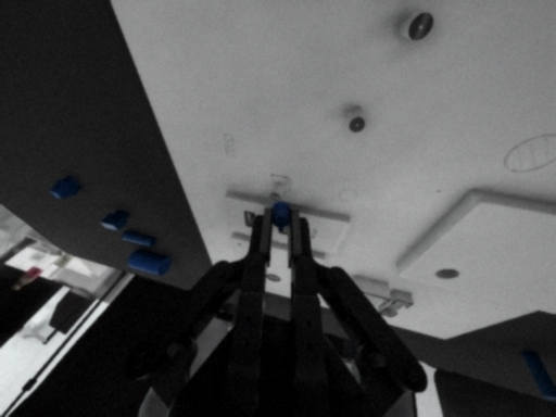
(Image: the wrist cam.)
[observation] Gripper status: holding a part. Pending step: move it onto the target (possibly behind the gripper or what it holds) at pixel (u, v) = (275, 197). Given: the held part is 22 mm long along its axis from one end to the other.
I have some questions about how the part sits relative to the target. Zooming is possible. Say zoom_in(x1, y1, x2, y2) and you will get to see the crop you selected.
zoom_in(220, 150, 330, 260)
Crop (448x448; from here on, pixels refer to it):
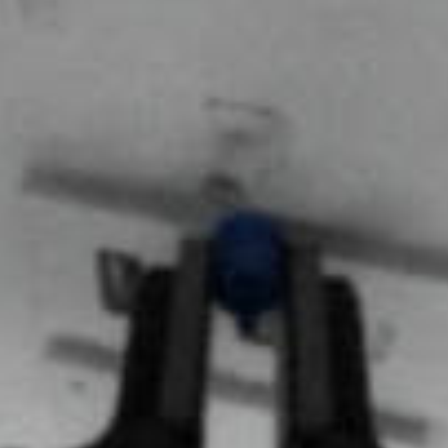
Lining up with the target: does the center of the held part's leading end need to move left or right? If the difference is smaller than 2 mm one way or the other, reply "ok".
Left
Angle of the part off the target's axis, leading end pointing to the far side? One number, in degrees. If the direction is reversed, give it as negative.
-1
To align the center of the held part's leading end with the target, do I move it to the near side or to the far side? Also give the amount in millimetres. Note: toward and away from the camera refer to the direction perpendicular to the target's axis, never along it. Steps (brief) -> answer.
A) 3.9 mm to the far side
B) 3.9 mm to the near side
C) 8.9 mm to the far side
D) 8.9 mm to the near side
Leading end at (247, 234), target at (223, 193)
Gap along the axis ≈ 4.5 mm
Pushed straight on, it lands at (252, 219)
Its miss has a component of 14.2 px to the far side
Scale that way ≈ 3.63 px/mm
Offset = 14.2 / 3.63 = 3.9 mm
Answer: B
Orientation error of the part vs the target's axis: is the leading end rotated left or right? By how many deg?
Left, 12°
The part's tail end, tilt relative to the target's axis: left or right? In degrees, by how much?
Right, 12°
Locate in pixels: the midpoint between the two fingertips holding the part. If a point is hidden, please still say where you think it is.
(246, 300)
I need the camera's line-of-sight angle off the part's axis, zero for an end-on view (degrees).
49°
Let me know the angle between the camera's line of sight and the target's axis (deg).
44°
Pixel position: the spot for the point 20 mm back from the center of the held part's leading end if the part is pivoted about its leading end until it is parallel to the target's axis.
(222, 312)
